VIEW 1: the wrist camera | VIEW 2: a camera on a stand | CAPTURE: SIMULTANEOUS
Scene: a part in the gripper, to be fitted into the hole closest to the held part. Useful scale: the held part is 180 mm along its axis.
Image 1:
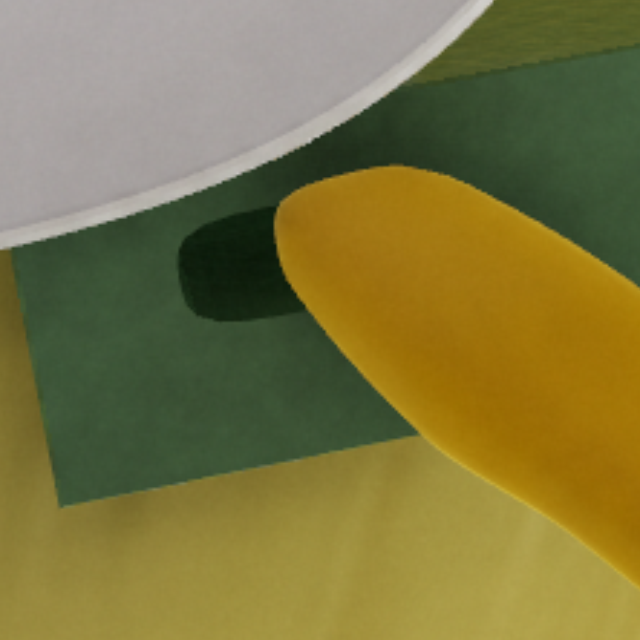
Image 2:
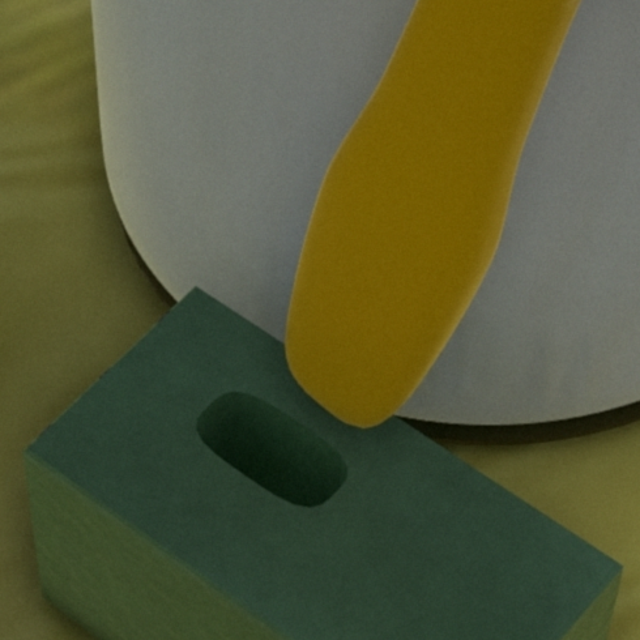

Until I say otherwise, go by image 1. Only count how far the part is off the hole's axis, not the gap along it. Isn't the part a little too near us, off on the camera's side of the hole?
Yes

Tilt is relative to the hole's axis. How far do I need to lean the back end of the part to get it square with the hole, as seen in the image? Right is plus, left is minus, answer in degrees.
-12°

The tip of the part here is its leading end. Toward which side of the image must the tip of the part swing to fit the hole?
Right

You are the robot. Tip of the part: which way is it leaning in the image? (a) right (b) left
b

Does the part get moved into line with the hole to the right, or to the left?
left

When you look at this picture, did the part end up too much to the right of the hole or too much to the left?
right
